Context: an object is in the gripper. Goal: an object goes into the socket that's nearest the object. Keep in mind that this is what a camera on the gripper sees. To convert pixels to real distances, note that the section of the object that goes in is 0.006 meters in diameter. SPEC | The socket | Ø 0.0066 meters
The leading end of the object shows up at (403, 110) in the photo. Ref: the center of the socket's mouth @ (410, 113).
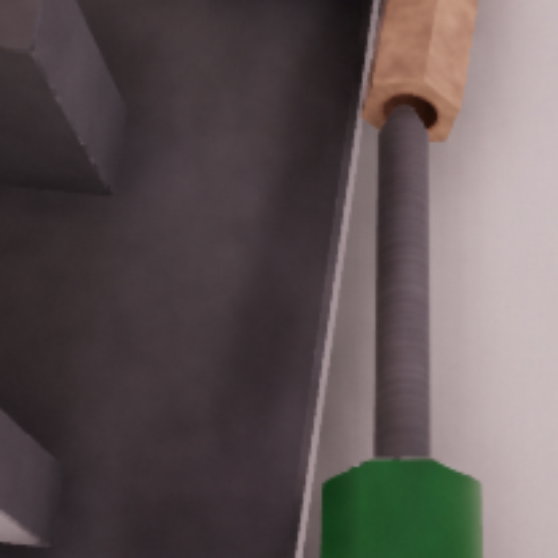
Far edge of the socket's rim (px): (406, 131)
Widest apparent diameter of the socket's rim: 55 px
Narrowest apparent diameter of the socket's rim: 36 px
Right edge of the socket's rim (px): (437, 118)
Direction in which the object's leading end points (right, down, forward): [0.00, -0.89, 0.45]
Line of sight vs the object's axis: 50°
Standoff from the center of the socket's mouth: 1.3 mm
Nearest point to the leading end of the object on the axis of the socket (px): (408, 122)

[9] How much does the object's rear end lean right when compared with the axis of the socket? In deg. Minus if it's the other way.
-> +8

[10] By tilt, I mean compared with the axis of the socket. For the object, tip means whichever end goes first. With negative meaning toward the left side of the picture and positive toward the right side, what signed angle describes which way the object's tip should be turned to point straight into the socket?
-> +8°

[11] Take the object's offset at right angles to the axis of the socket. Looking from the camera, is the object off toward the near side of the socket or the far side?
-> Near side
